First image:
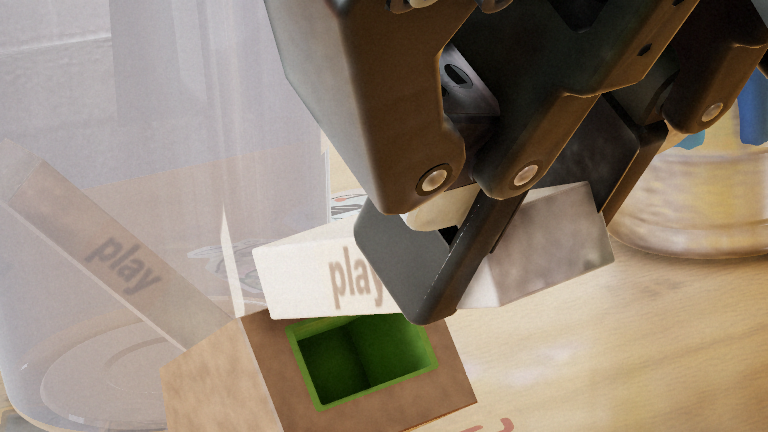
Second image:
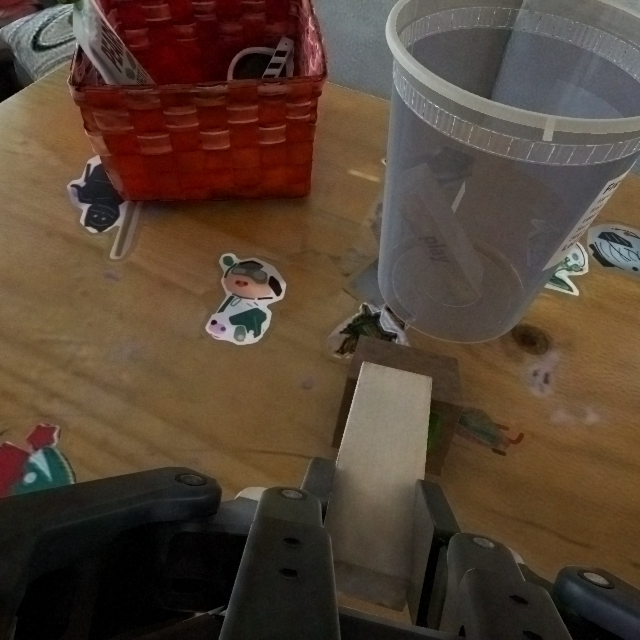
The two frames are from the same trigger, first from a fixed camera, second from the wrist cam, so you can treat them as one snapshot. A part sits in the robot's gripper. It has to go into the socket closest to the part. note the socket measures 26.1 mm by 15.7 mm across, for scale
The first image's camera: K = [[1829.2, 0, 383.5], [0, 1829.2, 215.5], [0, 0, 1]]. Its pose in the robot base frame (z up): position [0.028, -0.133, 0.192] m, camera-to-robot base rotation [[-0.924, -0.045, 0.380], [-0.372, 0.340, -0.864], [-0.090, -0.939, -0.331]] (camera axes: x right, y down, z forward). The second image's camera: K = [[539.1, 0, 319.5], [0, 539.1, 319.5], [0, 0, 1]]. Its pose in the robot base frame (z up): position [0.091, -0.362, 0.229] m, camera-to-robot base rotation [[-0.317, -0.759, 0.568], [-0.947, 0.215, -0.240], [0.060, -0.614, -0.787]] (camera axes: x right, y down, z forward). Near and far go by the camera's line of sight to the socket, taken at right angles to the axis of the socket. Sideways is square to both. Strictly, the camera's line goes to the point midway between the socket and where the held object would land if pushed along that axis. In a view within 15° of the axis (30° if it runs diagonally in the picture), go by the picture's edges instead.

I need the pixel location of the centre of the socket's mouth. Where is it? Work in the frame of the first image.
(363, 347)
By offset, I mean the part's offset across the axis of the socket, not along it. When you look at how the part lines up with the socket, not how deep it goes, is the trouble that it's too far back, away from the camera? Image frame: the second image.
No
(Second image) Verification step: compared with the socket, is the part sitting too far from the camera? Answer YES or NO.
NO
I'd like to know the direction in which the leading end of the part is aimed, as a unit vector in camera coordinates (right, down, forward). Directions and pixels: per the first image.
[-0.52, 0.07, 0.85]
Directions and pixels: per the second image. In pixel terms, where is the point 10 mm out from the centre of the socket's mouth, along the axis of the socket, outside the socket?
(397, 437)
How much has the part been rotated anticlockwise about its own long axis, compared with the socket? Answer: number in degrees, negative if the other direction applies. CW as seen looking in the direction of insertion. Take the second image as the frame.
1.3
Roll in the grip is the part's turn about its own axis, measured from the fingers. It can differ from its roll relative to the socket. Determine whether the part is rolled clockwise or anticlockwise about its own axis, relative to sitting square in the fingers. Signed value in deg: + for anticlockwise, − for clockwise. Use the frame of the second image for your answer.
0.8
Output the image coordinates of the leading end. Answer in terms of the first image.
(314, 266)
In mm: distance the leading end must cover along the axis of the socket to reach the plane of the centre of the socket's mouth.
5 mm
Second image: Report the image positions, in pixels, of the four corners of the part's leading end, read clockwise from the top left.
(362, 360), (432, 376), (423, 406), (356, 390)
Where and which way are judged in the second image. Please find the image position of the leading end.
(393, 383)
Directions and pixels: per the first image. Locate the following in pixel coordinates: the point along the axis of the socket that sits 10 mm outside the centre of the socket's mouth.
(386, 335)
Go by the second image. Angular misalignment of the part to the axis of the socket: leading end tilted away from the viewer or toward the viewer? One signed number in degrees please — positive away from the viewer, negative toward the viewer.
-13.3
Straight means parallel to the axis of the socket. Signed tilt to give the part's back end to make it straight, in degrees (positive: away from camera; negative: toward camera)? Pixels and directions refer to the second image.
-13.3°
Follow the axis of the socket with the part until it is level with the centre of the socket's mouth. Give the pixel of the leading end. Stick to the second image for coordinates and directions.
(394, 378)
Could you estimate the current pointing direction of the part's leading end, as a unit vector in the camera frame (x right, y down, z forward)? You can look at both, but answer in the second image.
[0.22, -0.53, 0.82]
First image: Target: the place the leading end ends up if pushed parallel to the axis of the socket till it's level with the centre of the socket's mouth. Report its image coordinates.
(304, 272)
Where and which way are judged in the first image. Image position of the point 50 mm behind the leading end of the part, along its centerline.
(457, 251)
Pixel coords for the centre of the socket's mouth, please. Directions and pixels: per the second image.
(399, 423)
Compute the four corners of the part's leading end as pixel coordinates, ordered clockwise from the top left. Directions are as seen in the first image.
(249, 249), (356, 213), (375, 282), (270, 320)
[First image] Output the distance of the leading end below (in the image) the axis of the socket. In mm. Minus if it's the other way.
-18
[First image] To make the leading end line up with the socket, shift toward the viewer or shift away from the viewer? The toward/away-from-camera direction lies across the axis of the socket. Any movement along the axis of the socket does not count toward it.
Away
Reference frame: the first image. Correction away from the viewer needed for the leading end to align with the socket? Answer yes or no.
Yes
